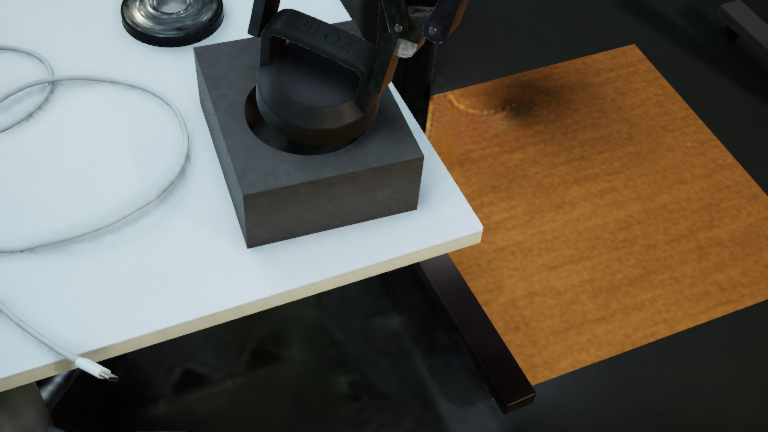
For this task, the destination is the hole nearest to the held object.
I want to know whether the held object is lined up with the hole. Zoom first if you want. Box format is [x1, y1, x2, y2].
[200, 0, 440, 240]
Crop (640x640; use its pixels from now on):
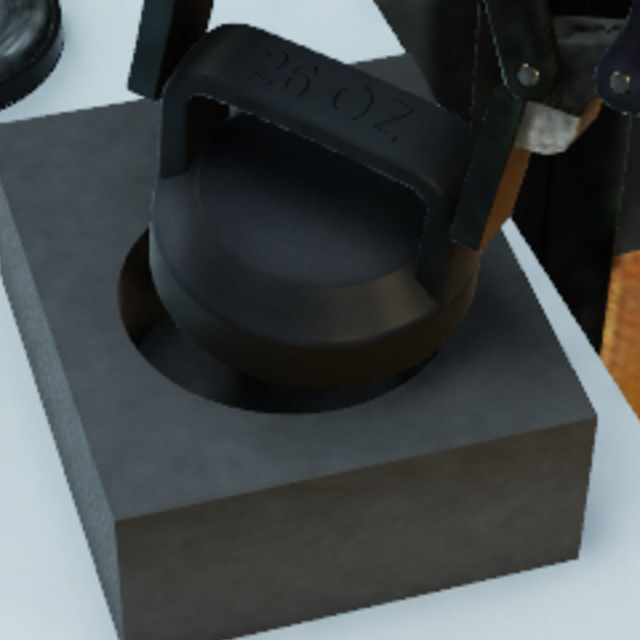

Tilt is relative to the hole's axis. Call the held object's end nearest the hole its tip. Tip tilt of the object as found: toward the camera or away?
As found, the tip is tilted 7° away from the camera.

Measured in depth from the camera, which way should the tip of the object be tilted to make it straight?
Toward the camera

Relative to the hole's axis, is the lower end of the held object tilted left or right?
left

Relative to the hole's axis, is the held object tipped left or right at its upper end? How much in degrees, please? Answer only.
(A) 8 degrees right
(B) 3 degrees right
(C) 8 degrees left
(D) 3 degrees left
B

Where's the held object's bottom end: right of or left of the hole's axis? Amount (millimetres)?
right, 6 mm

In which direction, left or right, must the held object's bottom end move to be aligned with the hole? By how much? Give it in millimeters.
left, 6 mm

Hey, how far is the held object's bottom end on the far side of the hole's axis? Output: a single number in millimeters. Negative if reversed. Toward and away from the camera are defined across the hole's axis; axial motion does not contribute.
0

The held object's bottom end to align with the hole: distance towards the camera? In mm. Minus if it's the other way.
0
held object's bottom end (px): (314, 258)
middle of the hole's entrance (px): (288, 291)
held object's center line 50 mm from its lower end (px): (328, 109)
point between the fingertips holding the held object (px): (310, 185)
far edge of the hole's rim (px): (289, 178)
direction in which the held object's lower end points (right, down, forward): [-0.12, 0.54, 0.84]
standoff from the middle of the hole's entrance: 10 mm
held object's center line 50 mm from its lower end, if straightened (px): (316, 88)
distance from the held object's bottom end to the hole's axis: 6 mm
